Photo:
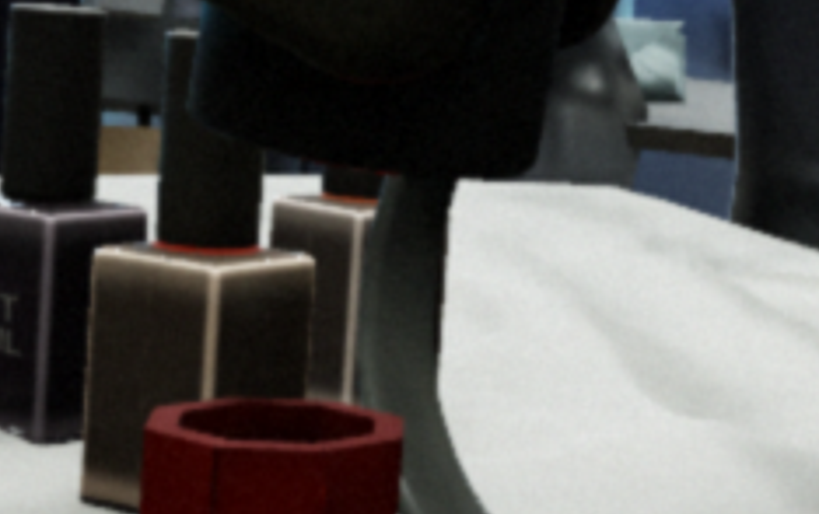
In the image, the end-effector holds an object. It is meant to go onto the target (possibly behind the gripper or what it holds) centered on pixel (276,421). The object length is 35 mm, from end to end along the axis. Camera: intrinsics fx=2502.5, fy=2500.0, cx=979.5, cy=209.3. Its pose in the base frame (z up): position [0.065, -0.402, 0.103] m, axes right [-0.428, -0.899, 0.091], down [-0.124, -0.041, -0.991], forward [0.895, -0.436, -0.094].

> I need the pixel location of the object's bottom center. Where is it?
(364, 138)
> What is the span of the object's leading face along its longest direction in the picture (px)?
353
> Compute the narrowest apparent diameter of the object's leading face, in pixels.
64
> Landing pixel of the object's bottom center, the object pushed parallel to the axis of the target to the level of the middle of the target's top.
(345, 415)
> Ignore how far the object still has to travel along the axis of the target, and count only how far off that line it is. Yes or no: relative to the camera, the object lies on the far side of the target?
Yes
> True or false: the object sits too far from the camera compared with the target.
True
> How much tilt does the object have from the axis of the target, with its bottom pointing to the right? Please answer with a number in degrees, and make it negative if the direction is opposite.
-5
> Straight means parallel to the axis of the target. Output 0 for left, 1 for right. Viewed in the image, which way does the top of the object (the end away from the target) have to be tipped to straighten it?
0
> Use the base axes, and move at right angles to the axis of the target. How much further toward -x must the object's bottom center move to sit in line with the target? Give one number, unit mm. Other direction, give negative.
1.5
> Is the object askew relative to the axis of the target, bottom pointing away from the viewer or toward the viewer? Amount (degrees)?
6° away
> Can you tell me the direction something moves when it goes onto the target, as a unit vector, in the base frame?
[0.00, 0.00, -1.00]
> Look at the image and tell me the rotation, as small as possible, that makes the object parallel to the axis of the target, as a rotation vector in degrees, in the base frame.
[-4, 7, 0]
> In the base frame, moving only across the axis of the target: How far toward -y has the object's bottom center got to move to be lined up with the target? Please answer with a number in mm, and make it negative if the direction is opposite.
-3.6
